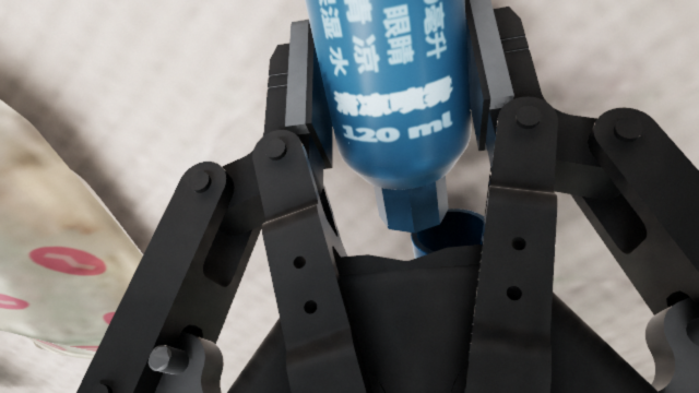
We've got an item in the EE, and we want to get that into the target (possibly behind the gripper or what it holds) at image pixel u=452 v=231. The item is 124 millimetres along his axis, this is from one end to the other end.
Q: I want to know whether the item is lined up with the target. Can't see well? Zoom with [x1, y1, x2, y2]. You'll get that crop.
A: [250, 0, 600, 350]
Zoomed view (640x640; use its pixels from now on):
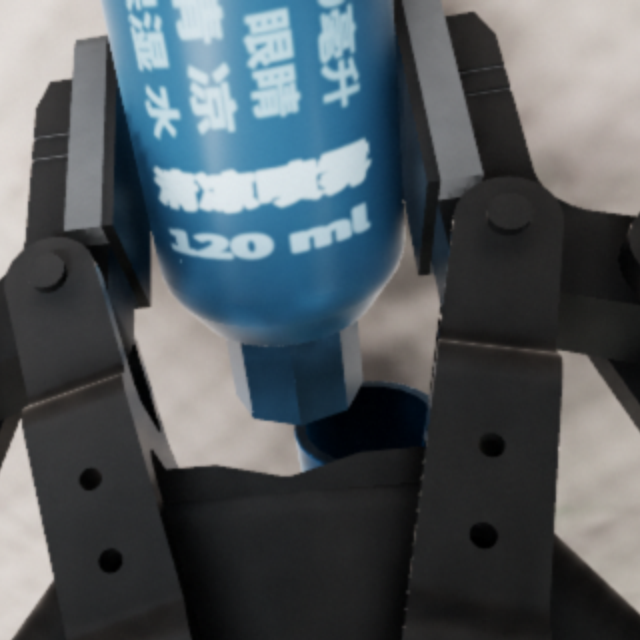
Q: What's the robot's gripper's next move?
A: Move the item 12.2 mm right and 3.0 mm away from the camera. Then guide it straight in.
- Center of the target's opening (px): (370, 423)
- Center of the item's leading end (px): (299, 388)
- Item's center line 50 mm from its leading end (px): (260, 112)
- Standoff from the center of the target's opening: 11.0 mm
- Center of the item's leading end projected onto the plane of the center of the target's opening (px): (304, 437)
